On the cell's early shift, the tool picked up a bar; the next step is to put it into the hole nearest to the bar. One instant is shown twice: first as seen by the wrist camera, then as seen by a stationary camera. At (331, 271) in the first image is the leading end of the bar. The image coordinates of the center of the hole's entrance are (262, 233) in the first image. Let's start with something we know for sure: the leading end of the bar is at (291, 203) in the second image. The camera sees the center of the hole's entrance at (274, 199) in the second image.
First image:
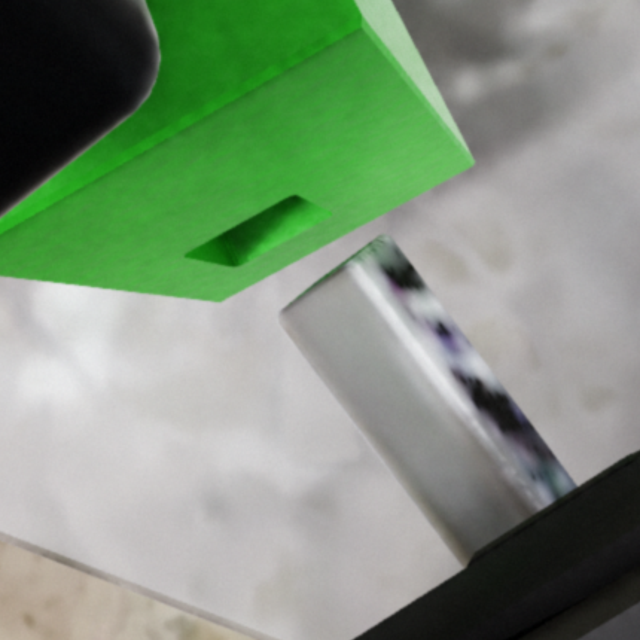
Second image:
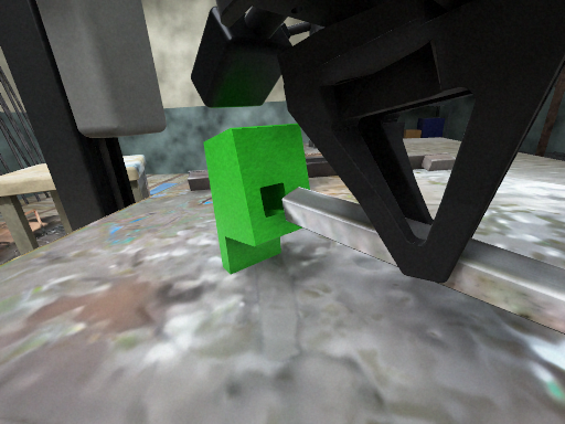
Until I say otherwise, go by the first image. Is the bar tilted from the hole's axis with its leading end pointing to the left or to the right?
Left
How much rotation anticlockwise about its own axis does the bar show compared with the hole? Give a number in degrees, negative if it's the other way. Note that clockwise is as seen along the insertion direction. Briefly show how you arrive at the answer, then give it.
Across its leading end, its midline runs from (292, 299) to (371, 242)
Matched to the hole, that would run from (288, 303) to (374, 239)
So it's rolled about 15° anticlockwise
Final answer: +15
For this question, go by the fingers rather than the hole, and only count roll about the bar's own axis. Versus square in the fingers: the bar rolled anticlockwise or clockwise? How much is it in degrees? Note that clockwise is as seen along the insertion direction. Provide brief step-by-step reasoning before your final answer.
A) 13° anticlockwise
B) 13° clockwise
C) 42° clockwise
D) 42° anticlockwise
Across its leading end, its midline runs from (292, 299) to (371, 242)
Square in the fingers, that would run from (288, 303) to (374, 239)
So it's rolled about 13° anticlockwise
Final answer: A
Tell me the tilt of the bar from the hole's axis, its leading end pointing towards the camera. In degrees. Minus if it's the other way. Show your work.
If it were straight, the bar would be seen about 78° from end-on
It's seen about 92° from end-on
Its back end leans 92 - 78 = 14° further from the camera, so its leading end points nearer to the camera
Final answer: +14
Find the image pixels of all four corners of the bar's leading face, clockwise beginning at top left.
(269, 319), (313, 282), (388, 227), (352, 259)
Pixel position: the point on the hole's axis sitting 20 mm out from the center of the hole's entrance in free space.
(324, 368)
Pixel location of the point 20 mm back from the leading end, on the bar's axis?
(419, 387)
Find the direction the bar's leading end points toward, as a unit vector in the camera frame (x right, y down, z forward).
[-0.60, -0.80, -0.07]
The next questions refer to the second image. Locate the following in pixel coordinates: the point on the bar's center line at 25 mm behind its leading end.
(328, 216)
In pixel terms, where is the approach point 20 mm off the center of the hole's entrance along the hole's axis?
(296, 200)
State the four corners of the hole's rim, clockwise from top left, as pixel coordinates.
(259, 187), (283, 182), (288, 210), (265, 218)
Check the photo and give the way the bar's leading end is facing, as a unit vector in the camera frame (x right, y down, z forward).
[-0.72, -0.29, 0.64]
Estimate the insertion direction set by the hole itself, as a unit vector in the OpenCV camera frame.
[-0.58, -0.05, 0.81]
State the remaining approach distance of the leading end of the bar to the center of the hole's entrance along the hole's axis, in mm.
8.3 mm
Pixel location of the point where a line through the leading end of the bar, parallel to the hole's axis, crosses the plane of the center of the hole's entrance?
(283, 203)
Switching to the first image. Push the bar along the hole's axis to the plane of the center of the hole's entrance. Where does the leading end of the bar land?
(305, 218)
